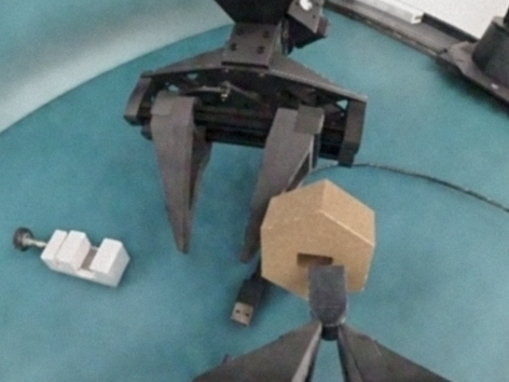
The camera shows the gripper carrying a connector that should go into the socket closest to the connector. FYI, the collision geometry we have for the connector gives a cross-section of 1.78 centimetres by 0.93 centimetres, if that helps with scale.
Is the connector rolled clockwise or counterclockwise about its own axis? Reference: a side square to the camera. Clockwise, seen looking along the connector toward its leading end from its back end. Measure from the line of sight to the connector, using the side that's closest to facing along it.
clockwise
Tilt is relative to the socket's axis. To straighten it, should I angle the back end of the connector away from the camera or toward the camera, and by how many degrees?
Toward the camera, 12 degrees
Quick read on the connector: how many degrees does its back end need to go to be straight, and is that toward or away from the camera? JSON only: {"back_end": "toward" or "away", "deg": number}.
{"back_end": "toward", "deg": 12}
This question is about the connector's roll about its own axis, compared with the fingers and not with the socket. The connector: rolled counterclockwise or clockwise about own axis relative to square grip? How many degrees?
clockwise, 3°
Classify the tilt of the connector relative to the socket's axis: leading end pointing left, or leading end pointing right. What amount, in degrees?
left, 9°
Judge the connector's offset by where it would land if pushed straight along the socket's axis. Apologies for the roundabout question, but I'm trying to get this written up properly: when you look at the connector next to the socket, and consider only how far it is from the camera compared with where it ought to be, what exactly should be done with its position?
Move it farther from the camera
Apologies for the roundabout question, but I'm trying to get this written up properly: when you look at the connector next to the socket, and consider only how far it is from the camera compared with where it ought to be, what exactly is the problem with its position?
It's too close to the camera
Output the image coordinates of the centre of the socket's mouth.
(314, 262)
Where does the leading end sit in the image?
(325, 270)
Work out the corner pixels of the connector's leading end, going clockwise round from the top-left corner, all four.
(307, 264), (345, 264), (343, 275), (307, 275)
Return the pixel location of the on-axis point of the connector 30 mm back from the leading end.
(329, 328)
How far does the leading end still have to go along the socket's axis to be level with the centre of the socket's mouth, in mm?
10.6 mm
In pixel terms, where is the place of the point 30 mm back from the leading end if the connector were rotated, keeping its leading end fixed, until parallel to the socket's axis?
(320, 320)
